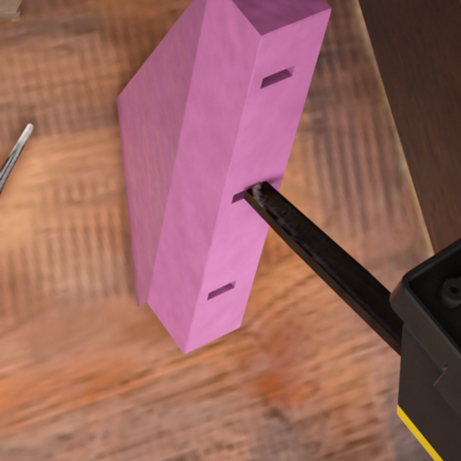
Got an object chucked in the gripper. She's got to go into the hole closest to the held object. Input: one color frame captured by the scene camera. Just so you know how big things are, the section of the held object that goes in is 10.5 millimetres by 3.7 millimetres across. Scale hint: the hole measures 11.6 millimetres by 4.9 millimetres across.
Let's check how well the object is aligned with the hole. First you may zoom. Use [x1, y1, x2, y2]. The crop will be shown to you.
[170, 150, 320, 300]
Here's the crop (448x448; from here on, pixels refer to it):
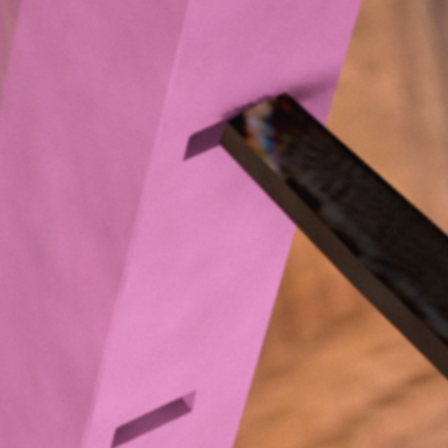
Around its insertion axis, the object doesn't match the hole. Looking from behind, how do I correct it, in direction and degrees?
Counter-clockwise by 8°
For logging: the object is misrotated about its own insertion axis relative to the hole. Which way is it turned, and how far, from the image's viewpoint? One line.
clockwise 8 degrees
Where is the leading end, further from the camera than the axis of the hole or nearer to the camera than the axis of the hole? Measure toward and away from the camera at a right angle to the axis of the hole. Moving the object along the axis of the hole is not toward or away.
Nearer
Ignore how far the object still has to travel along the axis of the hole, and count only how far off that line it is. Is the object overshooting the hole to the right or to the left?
right
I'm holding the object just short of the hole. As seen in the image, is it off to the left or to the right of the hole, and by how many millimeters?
To the right, 2.5 mm
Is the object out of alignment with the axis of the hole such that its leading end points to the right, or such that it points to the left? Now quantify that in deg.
7° left
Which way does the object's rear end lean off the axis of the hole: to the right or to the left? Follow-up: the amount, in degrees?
7° right
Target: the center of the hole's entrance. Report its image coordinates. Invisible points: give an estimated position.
[230, 128]
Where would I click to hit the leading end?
[252, 117]
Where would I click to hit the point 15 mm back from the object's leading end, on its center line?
[347, 209]
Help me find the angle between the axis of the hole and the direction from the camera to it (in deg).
64
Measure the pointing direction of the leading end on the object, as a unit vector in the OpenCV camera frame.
[-0.66, -0.65, 0.38]
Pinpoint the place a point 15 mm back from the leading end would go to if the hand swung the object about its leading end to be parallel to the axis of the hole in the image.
[331, 219]
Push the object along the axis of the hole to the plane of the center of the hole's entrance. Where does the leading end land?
[247, 111]
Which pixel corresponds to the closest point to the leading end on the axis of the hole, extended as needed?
[235, 134]
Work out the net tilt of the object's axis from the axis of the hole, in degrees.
8
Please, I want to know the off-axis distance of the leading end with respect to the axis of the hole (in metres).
0.0026
